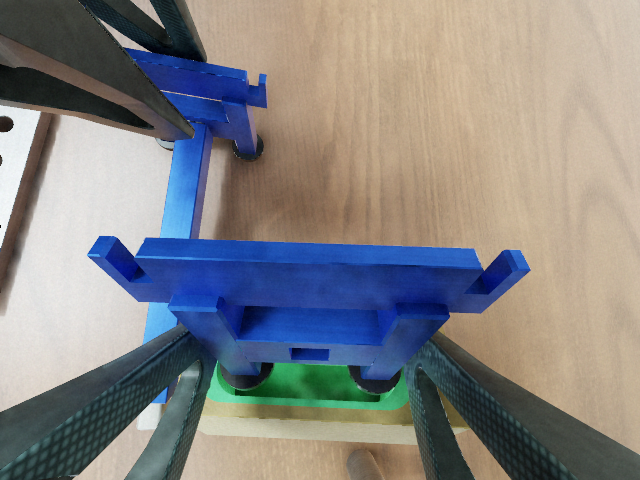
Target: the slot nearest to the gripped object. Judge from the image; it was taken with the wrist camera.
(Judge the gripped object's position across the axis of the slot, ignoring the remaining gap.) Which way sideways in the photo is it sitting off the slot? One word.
right

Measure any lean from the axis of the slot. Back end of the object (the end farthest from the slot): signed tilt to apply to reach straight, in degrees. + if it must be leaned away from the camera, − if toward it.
3.4°

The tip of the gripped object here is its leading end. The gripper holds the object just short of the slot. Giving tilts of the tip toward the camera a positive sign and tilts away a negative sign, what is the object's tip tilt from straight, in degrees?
-3.4°
